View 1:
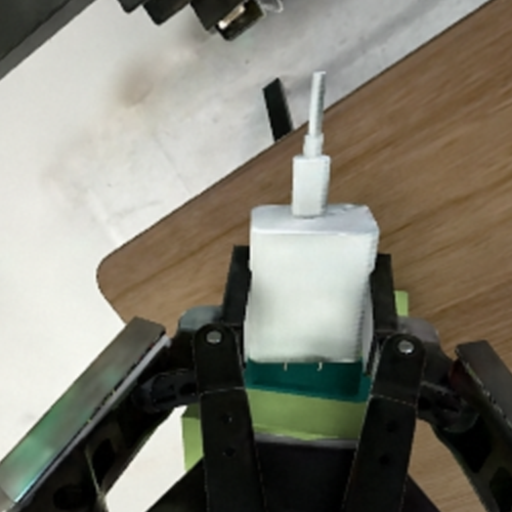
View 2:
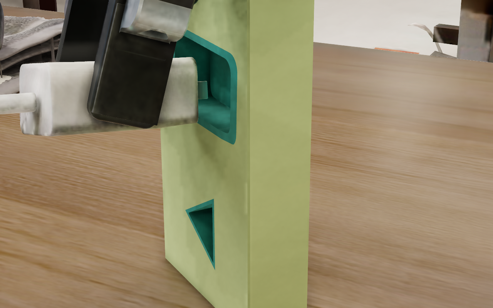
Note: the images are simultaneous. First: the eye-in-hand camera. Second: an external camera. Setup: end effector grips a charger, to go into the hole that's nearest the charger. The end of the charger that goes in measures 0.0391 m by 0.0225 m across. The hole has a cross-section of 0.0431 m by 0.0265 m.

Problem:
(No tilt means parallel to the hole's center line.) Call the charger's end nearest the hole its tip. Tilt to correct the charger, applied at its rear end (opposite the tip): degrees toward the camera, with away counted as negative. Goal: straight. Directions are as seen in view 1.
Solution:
-5.3°

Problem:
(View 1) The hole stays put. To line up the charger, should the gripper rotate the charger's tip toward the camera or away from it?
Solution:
Rotate the tip 5.3° toward the camera.

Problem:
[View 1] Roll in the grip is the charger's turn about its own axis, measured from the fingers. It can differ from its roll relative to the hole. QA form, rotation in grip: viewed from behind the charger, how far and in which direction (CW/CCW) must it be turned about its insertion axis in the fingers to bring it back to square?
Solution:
7.6° CW

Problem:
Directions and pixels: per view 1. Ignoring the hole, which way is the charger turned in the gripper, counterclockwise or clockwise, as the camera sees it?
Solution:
It's turned counterclockwise in the gripper.

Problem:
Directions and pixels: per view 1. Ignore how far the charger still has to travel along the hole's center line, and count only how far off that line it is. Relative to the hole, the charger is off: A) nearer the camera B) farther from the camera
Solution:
B

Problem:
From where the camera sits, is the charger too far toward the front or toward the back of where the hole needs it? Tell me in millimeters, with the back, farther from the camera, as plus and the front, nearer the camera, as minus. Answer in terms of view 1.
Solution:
+2.5 mm

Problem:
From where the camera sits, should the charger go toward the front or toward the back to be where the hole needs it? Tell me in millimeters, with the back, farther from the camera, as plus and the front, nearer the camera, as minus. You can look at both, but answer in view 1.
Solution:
-2.5 mm

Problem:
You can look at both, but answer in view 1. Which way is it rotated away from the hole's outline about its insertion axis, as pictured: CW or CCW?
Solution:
CCW
